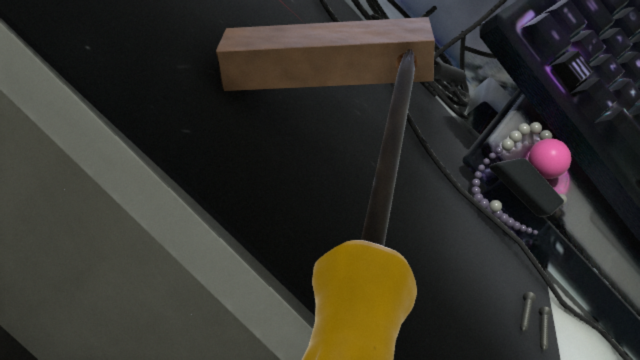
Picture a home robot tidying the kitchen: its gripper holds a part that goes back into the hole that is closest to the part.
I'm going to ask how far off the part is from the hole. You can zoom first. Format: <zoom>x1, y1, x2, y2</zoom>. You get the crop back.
<zoom>360, 0, 460, 100</zoom>
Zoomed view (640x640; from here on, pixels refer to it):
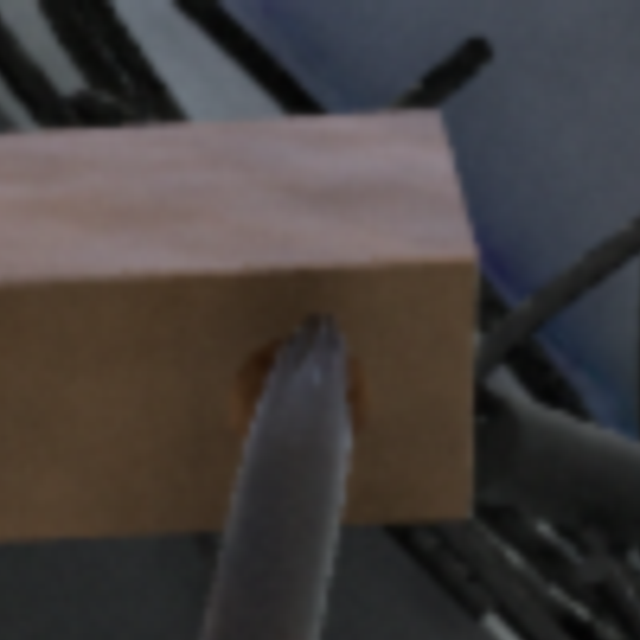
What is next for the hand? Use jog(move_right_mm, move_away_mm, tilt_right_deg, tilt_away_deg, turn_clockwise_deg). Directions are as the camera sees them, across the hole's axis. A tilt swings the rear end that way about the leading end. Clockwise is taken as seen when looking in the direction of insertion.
jog(-2.1, 4.9, 10, -4, 0)
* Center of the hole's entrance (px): [299, 400]
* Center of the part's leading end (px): [322, 322]
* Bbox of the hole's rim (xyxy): [229, 335, 369, 465]
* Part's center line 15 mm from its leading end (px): [296, 451]
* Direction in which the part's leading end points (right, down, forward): [0.20, -0.64, 0.74]
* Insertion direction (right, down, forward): [0.05, -0.57, 0.82]
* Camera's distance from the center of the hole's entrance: 24.7 cm
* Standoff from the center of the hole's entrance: 0.1 cm
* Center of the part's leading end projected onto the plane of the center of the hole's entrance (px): [322, 317]
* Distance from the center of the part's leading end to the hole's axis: 0.5 cm
